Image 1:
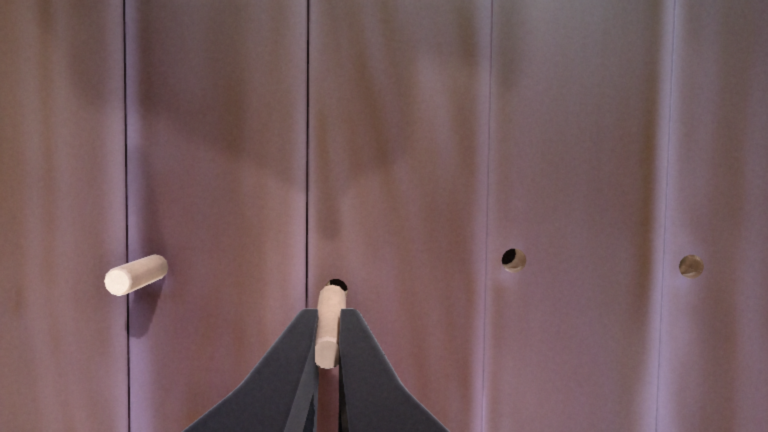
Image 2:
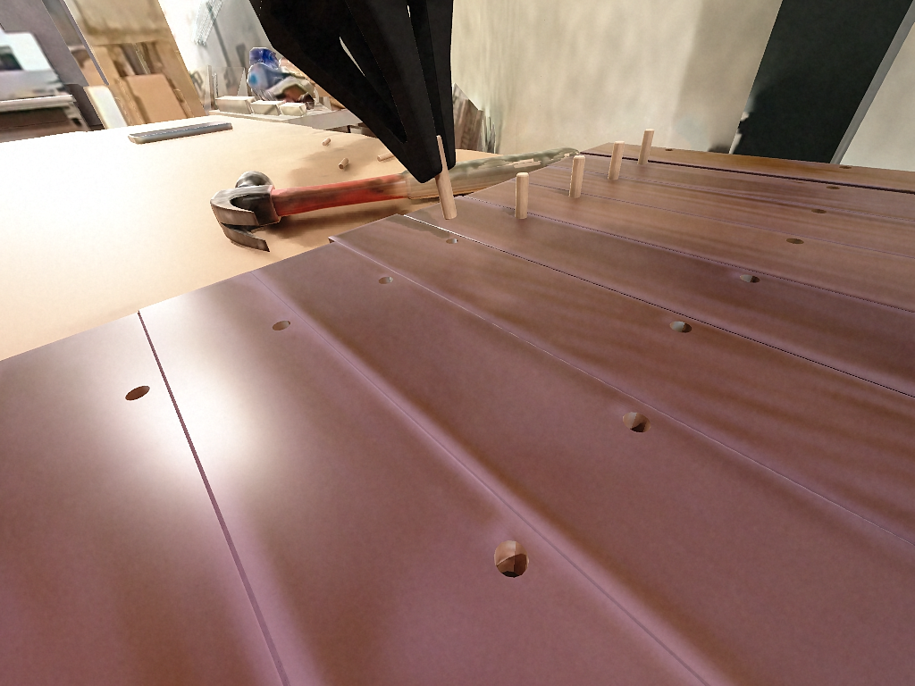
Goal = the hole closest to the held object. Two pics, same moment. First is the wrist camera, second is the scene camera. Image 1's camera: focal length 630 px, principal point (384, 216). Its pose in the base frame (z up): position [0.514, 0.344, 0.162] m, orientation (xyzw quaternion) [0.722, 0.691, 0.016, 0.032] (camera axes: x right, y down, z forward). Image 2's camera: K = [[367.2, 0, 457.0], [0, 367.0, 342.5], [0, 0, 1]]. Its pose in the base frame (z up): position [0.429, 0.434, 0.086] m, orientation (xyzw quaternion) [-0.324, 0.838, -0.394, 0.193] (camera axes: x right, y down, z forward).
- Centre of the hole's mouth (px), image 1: (335, 290)
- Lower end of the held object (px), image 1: (332, 296)
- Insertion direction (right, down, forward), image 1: [0.02, -0.07, 1.00]
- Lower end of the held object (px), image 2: (450, 217)
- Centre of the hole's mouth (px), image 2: (452, 241)
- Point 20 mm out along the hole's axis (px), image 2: (448, 193)
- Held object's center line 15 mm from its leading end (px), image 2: (442, 179)
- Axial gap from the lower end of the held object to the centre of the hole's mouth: 10.5 mm
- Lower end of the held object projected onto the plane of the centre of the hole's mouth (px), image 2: (452, 241)
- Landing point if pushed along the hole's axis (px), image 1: (337, 287)
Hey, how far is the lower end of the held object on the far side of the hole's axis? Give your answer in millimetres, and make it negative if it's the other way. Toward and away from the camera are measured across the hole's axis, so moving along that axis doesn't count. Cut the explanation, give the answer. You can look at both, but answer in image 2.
-0.8
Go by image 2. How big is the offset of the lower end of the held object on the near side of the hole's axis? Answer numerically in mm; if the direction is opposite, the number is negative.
0.8
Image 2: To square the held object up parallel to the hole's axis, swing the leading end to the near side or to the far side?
Far side
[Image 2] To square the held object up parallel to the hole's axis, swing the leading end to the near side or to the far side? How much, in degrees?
Far side, 2°
